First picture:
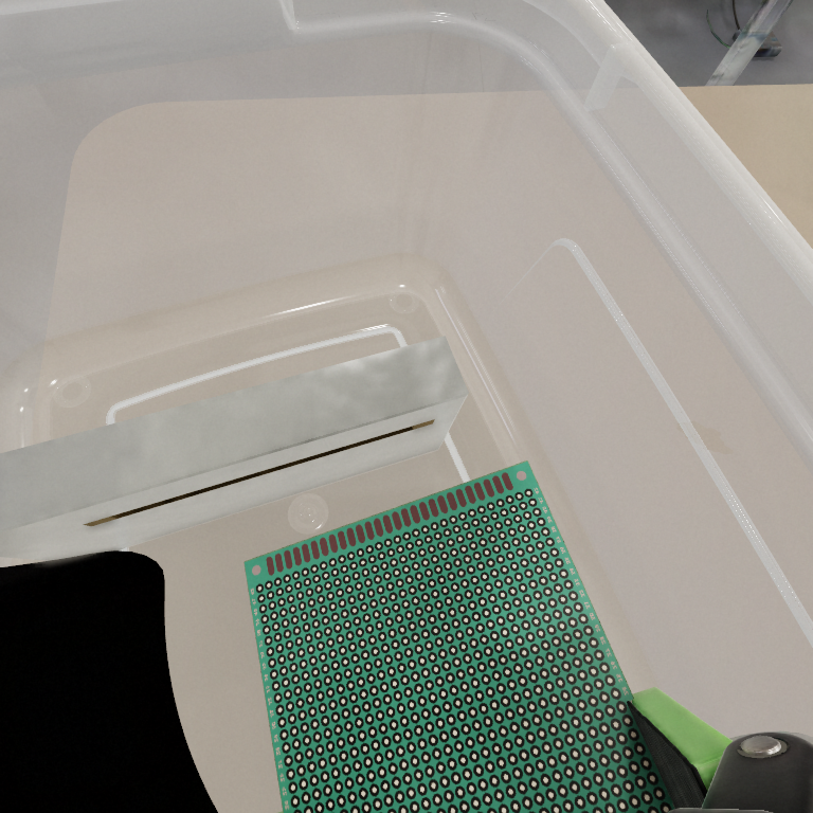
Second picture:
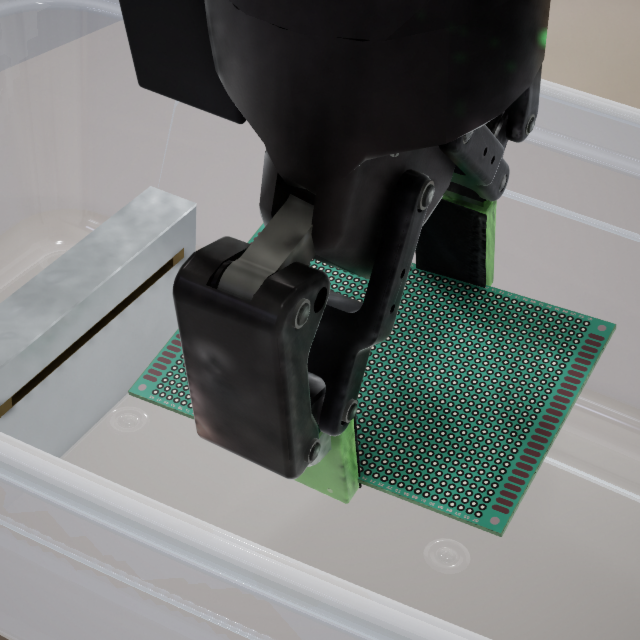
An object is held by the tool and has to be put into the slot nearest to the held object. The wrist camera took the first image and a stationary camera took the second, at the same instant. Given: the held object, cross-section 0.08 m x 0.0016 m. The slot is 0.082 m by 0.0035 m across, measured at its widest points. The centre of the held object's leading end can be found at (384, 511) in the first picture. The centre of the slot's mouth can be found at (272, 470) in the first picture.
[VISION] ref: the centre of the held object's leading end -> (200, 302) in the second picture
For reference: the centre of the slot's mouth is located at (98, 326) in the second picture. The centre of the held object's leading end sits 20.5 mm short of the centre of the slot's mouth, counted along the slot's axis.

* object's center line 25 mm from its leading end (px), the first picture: (413, 609)
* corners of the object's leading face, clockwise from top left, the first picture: (243, 561), (527, 460), (526, 461), (246, 561)
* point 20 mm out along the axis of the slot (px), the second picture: (152, 350)
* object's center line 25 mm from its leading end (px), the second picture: (268, 325)
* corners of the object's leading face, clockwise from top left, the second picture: (266, 218), (266, 222), (128, 394), (127, 391)
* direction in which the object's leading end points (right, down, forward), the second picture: [-0.86, -0.29, 0.42]
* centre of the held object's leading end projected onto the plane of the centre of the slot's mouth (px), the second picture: (146, 280)
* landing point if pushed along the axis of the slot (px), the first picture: (362, 440)
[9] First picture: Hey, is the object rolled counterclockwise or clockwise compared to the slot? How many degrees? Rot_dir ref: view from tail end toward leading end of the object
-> 13.2° counterclockwise
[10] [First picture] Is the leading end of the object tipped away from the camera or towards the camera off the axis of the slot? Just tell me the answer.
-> away
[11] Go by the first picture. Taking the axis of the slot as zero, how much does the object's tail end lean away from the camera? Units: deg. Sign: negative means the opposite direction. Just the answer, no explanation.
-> -5.3
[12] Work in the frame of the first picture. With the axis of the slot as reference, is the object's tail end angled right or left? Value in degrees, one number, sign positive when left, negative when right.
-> 1.8
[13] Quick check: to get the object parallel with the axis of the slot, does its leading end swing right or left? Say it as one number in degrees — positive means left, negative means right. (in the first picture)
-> 1.8
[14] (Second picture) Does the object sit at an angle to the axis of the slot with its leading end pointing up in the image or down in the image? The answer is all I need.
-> down
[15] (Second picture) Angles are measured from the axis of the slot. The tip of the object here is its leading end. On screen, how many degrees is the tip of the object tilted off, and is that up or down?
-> 2.7°, down
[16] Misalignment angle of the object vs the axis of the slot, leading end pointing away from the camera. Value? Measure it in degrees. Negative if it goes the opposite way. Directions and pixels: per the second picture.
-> 4.9
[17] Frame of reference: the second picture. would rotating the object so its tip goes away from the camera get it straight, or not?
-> no
